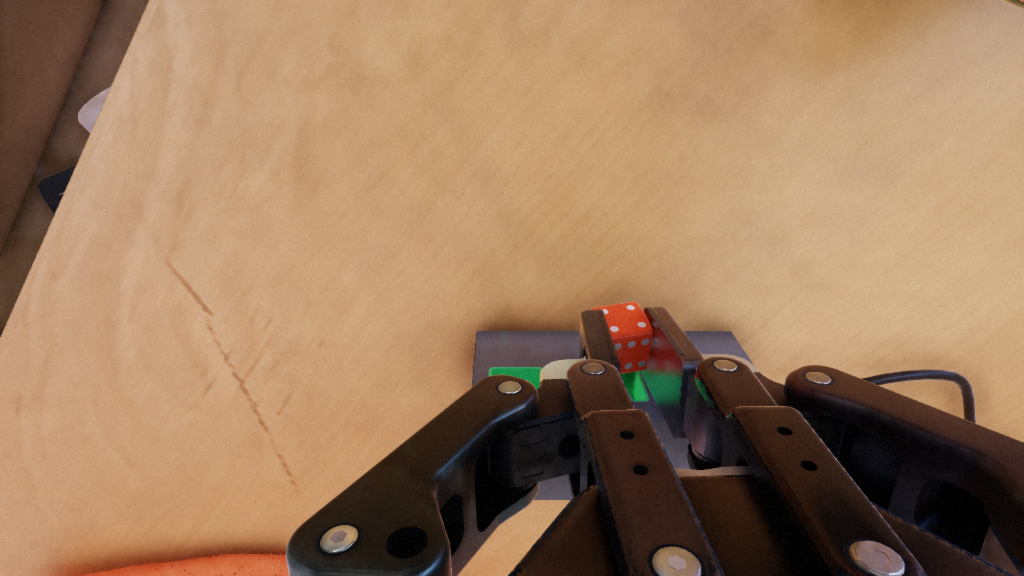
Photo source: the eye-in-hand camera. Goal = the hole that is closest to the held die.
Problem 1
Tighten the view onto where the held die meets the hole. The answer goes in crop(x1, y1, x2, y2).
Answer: crop(530, 270, 690, 430)
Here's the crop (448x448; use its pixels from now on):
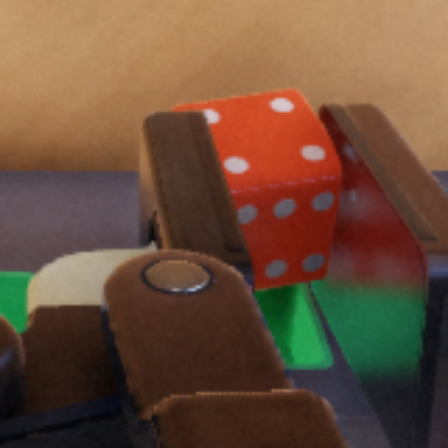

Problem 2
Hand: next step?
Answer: Swing the held die's rear end 8 degrees further from the camera, pivoting on its leading end. Twist it 12 degrees clockwise, as seen from its rear end. Move the held die 3.3 mm nearer to the camera. Then guide it straight in.

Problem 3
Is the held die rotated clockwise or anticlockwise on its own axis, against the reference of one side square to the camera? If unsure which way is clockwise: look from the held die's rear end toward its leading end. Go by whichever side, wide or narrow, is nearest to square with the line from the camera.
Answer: anticlockwise

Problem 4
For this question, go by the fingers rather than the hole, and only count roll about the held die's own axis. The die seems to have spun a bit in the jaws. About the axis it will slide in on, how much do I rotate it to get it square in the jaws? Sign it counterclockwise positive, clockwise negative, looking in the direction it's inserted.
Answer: -11°
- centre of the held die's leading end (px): (245, 245)
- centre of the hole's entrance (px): (238, 318)
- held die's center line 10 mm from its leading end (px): (254, 174)
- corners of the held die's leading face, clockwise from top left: (156, 211), (285, 190), (340, 282), (203, 305)
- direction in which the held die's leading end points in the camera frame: [0.02, 0.82, 0.58]
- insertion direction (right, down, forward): [-0.01, 0.89, 0.45]
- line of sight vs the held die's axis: 49 degrees
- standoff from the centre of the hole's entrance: 7.2 mm
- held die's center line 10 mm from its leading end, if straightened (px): (254, 166)
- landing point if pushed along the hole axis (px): (239, 300)
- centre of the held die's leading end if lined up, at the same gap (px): (244, 262)
